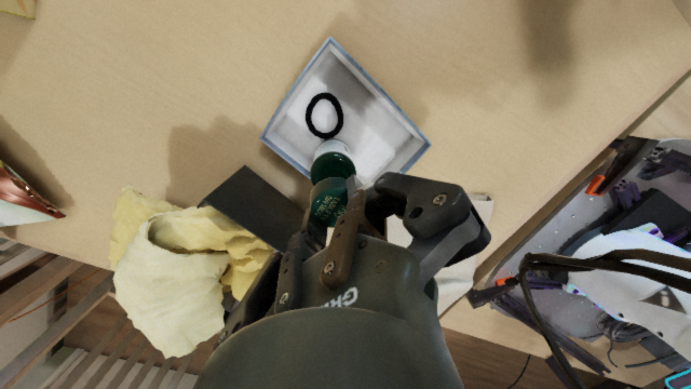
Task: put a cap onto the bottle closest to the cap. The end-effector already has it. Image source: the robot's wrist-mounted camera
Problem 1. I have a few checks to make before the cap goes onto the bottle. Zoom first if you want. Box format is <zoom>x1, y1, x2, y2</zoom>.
<zoom>280, 130, 390, 240</zoom>
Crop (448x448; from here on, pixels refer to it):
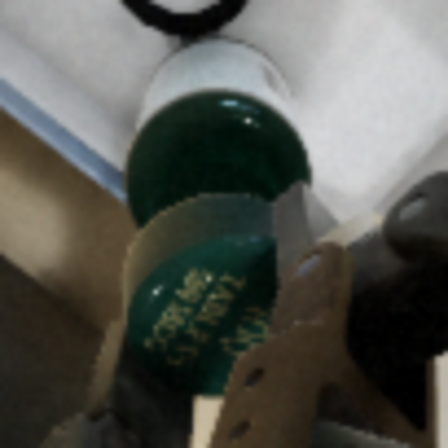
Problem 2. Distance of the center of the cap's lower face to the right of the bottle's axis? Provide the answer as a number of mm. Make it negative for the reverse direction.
0
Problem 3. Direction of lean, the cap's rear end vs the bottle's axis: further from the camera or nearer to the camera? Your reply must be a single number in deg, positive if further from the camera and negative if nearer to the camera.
11
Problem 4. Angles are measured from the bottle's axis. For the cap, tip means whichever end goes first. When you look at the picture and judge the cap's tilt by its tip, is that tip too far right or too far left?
The tip is too far left.
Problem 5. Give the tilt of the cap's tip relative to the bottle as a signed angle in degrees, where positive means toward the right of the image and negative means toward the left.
-9°
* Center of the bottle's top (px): (217, 222)
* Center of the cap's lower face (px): (217, 272)
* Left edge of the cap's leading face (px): (121, 281)
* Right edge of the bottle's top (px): (282, 223)
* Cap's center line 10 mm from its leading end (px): (225, 302)
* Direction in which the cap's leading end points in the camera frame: [-0.20, -0.58, 0.79]
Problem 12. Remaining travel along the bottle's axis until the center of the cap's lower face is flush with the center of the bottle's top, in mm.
Hard to tell from this far: probably 15 to 37 mm. A closer look would settle it.
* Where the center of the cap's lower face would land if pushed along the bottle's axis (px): (218, 215)
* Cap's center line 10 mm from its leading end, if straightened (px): (217, 295)
